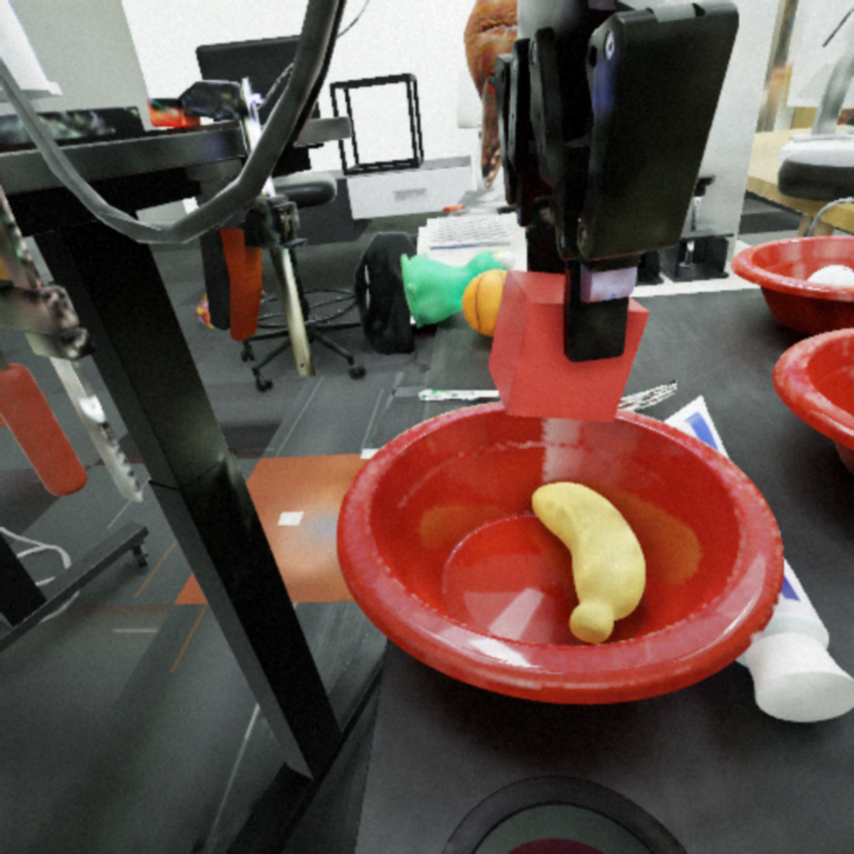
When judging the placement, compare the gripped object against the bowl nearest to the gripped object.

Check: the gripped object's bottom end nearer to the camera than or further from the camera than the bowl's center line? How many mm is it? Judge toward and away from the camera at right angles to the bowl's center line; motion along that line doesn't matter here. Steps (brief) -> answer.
Leading end at (546, 393), bowl at (544, 493)
Gap along the axis ≈ 29.7 mm
Pushed straight in, it lands at (545, 448)
Its miss has a component of 45.5 px further from the camera
Scale that way ≈ 1.3 px/mm
Offset = 45.5 / 1.3 = 35.0 mm
Final answer: 35.0 mm further
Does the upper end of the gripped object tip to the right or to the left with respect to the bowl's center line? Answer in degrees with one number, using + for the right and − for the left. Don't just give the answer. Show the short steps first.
Leading end at (546, 393)
20 mm back along its center line: (557, 352)
If it were straight, that would be at (546, 352)
The difference has a component of 10.9 px to the right
At about 2.38 px/mm, that's 10.9 / 2.38 = 4.6 mm
Its upper end leans asin(4.6 / 20) = 13° that way, so its leading end points to the left
Final answer: 13
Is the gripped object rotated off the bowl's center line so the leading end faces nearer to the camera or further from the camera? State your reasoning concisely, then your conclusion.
If it were straight, the gripped object would be seen about 62° from end-on
It's seen about 67° from end-on
Its upper end leans 67 - 62 = 5° further from the camera, so its leading end points nearer to the camera
Final answer: nearer
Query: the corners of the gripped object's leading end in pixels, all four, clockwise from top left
(486, 365), (579, 375), (615, 425), (505, 415)
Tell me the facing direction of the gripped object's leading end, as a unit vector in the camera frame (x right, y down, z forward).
[-0.14, 0.86, 0.49]
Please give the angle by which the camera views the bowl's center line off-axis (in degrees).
52
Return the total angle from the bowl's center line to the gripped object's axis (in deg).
14
